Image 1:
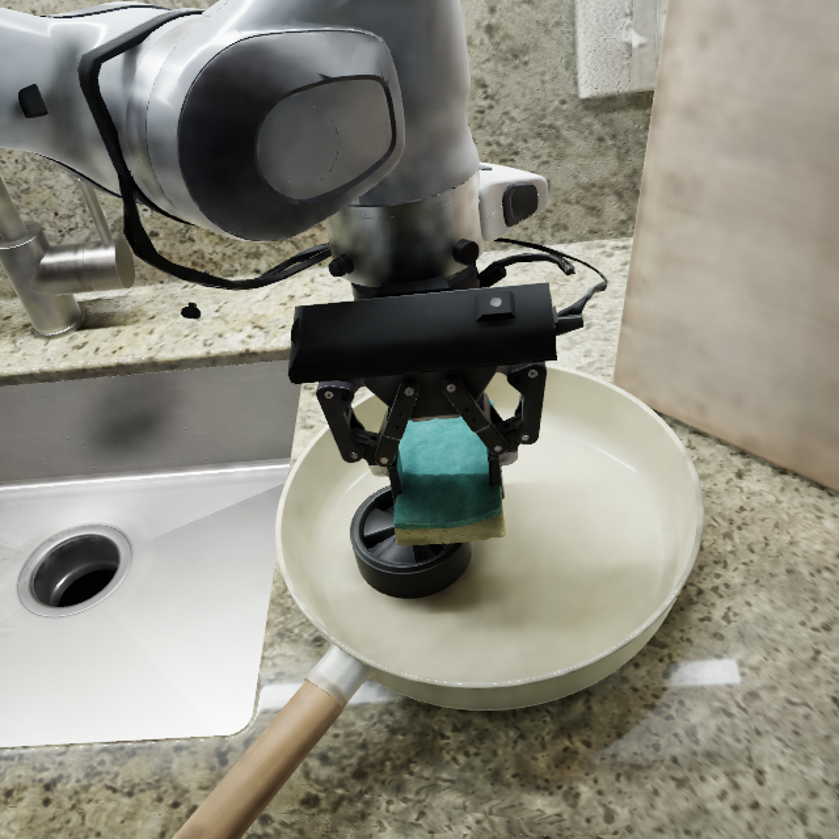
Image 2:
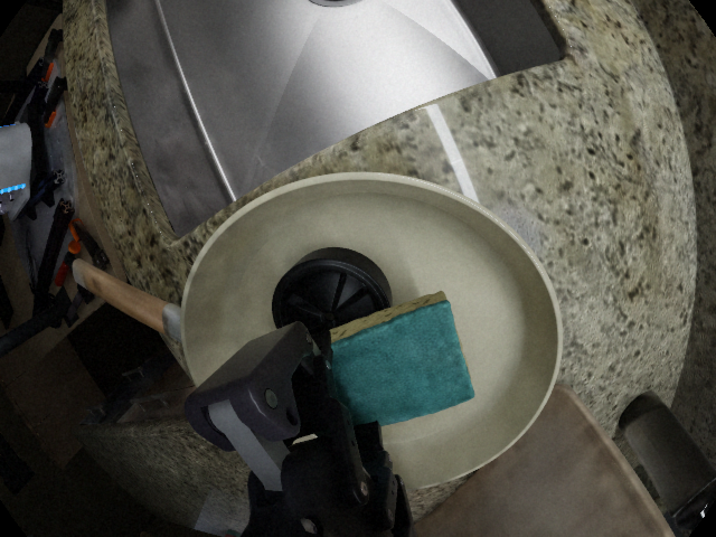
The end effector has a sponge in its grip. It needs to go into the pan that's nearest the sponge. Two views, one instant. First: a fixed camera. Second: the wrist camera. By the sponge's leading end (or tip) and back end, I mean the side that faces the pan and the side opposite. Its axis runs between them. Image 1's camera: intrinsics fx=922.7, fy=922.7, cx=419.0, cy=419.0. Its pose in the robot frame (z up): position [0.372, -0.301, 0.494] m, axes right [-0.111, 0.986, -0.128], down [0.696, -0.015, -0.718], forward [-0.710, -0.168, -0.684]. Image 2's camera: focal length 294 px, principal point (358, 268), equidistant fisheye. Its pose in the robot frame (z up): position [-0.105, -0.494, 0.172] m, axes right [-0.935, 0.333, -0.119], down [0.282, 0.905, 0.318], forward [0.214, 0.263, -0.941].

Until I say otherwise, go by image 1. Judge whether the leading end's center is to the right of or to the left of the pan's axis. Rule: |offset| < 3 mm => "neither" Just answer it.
left
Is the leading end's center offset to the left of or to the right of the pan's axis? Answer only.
left
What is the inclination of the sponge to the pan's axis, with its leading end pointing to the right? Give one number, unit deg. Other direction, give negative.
0
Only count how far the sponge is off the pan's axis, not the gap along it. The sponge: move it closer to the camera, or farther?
Closer
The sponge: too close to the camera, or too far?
Too far
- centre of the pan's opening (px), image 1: (483, 496)
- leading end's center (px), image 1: (449, 478)
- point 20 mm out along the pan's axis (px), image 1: (481, 477)
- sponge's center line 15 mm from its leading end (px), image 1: (447, 463)
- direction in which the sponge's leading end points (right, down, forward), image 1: [0.13, 0.72, 0.68]
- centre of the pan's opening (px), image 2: (360, 395)
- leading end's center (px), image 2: (370, 367)
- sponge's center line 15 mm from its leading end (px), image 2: (367, 382)
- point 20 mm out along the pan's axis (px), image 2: (357, 416)
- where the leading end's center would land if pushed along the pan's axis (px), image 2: (370, 365)
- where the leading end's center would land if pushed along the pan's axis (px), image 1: (450, 480)
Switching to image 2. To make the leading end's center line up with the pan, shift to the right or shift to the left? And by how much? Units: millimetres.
3.2 mm left
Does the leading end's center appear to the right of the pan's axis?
yes
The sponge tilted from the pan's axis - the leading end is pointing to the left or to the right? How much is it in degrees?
0°
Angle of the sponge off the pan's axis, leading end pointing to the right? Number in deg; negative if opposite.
0
